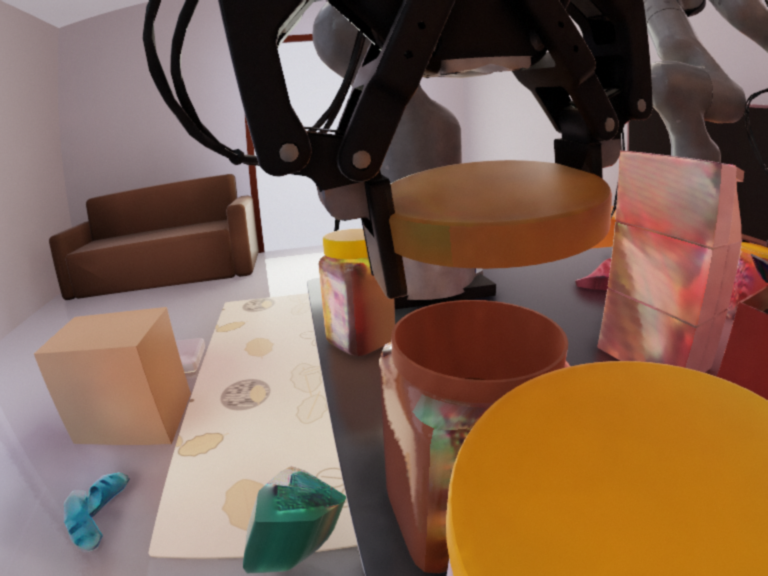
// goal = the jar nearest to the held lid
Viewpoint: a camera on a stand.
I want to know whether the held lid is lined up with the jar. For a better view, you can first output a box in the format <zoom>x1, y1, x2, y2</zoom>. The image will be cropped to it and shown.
<zoom>250, 70, 660, 480</zoom>
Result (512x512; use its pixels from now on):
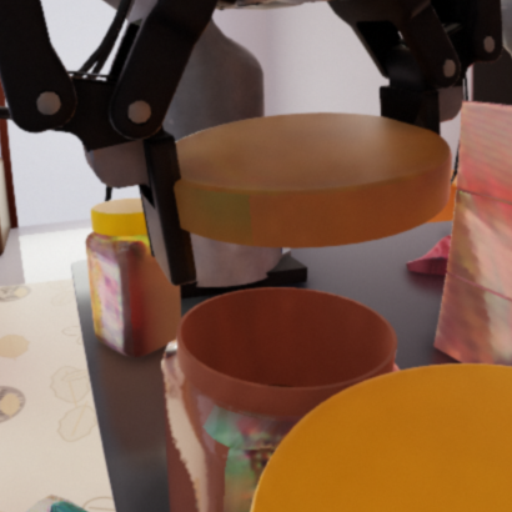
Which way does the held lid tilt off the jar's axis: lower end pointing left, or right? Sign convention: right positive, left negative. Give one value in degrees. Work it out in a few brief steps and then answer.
Lower end at (304, 182)
10 mm back along its center line: (301, 147)
If it were straight, that would be at (304, 145)
The difference has a component of 2.9 px left
At about 3.73 px/mm, that's 2.9 / 3.73 = 0.8 mm
Its top leans asin(0.8 / 10) = 5° that way, so its lower end points right
Final answer: +5
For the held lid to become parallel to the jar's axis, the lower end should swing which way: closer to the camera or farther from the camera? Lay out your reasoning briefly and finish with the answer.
If it were straight, the held lid would be seen about 80° from end-on
It's seen about 71° from end-on
Its top leans 80 - 71 = 9° closer to the camera, so its lower end points farther from the camera
Final answer: closer
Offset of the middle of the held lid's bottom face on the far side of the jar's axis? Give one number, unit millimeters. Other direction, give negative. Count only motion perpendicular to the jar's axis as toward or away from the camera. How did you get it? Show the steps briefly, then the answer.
Lower end at (304, 182), jar at (287, 328)
Gap along the axis ≈ 51.1 mm
Pushed straight on, it lands at (295, 350)
Its miss has a component of 21.0 px closer to the camera
Scale that way ≈ 1.45 px/mm
Offset = 21.0 / 1.45 = 14.5 mm
Final answer: -14.5
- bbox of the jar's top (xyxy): [175, 287, 396, 389]
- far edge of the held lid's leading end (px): (301, 145)
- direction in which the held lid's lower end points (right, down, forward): [0.16, 0.87, 0.47]
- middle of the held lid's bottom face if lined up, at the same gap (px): (293, 174)
